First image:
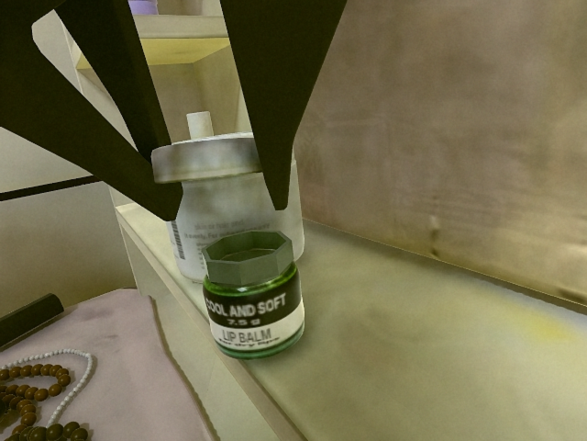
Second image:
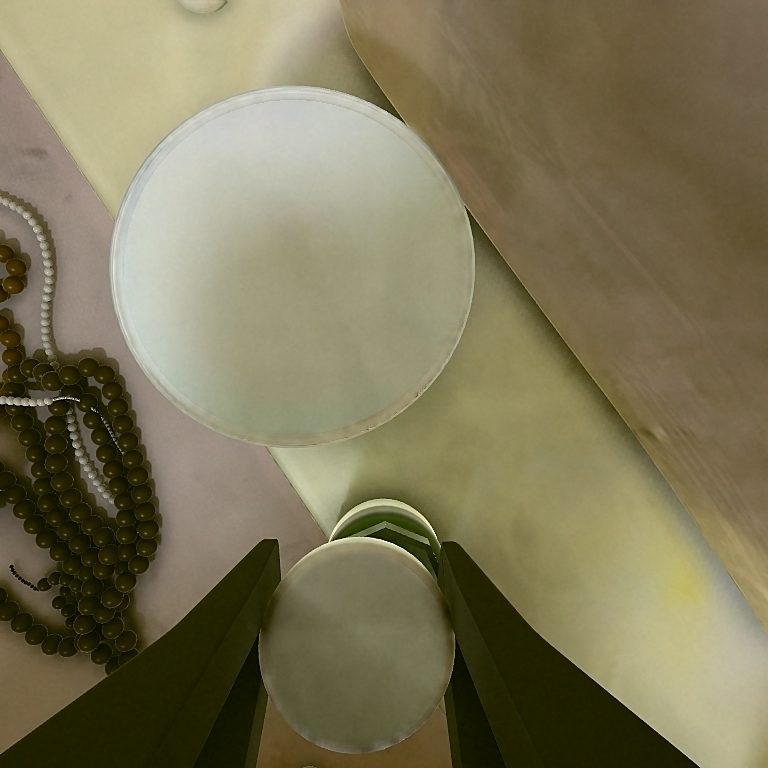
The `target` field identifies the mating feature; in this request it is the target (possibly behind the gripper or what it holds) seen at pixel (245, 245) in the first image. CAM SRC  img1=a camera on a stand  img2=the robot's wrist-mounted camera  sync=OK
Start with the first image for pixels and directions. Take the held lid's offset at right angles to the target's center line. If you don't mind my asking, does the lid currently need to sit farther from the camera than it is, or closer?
closer
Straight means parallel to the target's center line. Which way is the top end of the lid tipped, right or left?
It's tipped right.
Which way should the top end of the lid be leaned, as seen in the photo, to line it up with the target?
Left
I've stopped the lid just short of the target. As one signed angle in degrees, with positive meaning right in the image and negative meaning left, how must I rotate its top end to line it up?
-2°
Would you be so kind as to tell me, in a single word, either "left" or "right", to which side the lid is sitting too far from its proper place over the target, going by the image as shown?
left
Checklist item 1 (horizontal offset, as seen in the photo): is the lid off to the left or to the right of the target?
Left
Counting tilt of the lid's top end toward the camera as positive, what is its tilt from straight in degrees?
-9°
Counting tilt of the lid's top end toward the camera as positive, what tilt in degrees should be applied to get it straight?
9°
